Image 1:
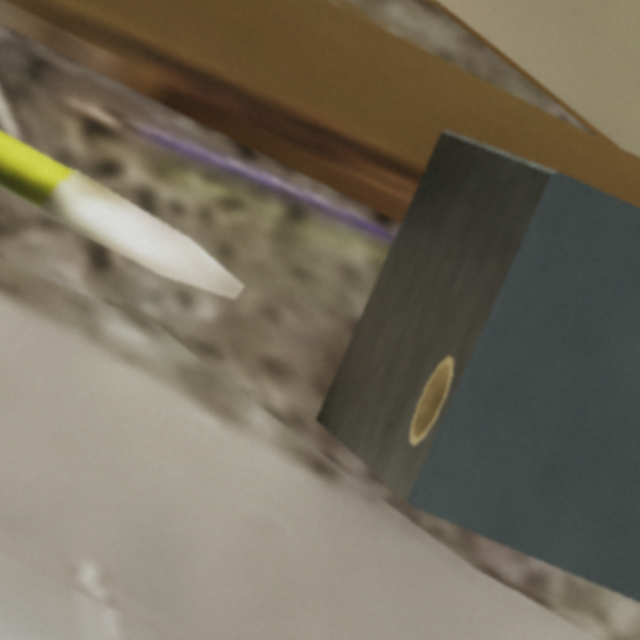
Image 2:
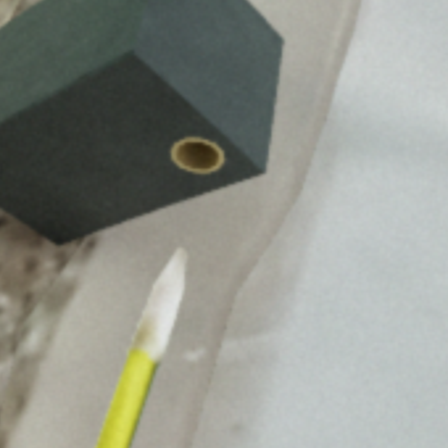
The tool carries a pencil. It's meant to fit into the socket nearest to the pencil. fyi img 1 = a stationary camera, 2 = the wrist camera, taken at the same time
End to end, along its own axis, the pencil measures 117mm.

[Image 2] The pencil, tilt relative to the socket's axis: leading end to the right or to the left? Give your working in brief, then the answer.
Leading end at (181, 251)
30 mm back along its center line: (132, 391)
If it were straight, that would be at (153, 397)
The difference has a component of 22.1 px to the left
At about 5.8 px/mm, that's 22.1 / 5.8 = 3.8 mm
Its back end leans asin(3.8 / 30) = 7° that way, so its leading end points to the right
Final answer: Right

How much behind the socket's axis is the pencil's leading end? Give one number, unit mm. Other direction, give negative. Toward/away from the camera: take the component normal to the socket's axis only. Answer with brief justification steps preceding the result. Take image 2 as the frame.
Image 2: leading end at (181, 251), socket at (197, 155)
Image 1: leading end at (240, 292), socket at (431, 400)
Let g be the gap along the axis, d the offset away from image 2's camera, and s the offset to the right in image 2
s ≈ 0.6 mm
In image 2 it looks 18.1 mm out along the axis: 0.79 g + 0.62 d = 18.1
In image 1 it looks -2.7 mm across the axis (down is positive): 0.66 d + 0.75 s = -2.7
Solving: g = 26.7 mm, d = -4.8 mm
Final answer: -4.8

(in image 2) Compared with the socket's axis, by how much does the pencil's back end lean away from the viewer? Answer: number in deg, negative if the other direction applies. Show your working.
If it were straight, the pencil would be seen about 59° from end-on
It's seen about 58° from end-on
Its back end leans 59 - 58 = 1° toward the viewer, so its leading end points away from the viewer
Final answer: -1

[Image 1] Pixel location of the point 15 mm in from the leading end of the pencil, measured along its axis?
(126, 228)

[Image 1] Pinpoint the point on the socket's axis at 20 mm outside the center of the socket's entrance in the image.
(278, 334)

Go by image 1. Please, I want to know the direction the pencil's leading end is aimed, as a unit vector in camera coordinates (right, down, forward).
[0.87, 0.47, 0.17]

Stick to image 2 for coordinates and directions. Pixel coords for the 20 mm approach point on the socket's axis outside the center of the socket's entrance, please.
(182, 234)

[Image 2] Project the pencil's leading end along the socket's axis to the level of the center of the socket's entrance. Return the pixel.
(202, 142)

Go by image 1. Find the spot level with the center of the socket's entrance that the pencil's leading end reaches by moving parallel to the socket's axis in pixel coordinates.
(448, 382)
